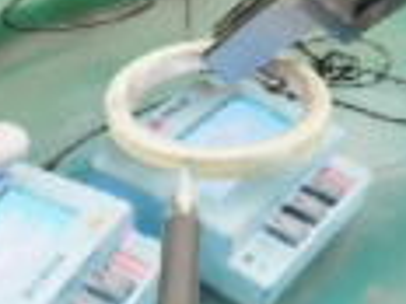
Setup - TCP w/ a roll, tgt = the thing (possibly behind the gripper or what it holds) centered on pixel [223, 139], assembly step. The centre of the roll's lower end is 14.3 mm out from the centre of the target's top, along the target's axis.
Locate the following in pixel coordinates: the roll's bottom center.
[217, 112]

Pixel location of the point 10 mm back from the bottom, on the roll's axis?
[217, 95]

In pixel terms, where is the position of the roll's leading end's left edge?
[110, 112]

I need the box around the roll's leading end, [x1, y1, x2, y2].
[109, 58, 326, 181]

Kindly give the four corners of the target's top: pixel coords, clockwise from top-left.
[85, 163], [216, 67], [346, 129], [231, 237]

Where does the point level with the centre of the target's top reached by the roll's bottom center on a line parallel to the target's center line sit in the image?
[214, 135]

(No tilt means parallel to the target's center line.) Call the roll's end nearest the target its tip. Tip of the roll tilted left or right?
Right

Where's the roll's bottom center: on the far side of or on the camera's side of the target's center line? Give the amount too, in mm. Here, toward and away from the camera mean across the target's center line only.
Hard to tell from this view: probably between 4.0 mm to the camera's side and 7.0 mm to the far side. I'd look again from closer, or from another side.

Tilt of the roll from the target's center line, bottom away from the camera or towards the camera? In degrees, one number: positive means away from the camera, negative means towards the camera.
+1
